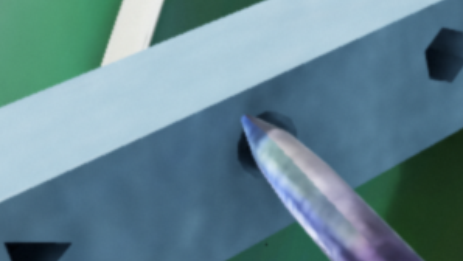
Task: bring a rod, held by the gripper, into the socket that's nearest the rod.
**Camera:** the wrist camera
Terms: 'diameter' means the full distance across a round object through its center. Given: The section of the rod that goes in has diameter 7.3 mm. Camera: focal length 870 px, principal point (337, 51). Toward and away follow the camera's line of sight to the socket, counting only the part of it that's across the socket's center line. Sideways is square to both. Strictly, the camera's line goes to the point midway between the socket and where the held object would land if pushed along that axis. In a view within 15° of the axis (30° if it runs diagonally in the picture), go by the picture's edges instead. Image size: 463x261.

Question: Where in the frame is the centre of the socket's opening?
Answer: (268, 144)
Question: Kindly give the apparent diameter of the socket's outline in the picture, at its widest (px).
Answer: 70 px
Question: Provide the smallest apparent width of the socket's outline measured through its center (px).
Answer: 56 px
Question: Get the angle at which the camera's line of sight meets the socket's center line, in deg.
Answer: 35°
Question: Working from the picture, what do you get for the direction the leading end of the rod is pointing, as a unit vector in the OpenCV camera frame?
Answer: [-0.45, -0.33, 0.83]
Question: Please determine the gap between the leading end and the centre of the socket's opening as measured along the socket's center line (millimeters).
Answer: 2.4 mm
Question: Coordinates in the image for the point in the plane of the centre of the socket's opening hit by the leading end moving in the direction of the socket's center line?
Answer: (239, 115)
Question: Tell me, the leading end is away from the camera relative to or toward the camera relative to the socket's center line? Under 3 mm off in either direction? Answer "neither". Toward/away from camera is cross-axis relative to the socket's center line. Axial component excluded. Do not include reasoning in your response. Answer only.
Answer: toward
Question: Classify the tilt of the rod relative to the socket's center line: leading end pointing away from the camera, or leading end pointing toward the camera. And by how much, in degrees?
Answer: away, 2°
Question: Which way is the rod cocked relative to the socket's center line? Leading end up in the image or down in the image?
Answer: up
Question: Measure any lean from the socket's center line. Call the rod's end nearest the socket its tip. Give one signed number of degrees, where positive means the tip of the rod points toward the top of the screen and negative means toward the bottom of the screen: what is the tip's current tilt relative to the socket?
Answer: 10
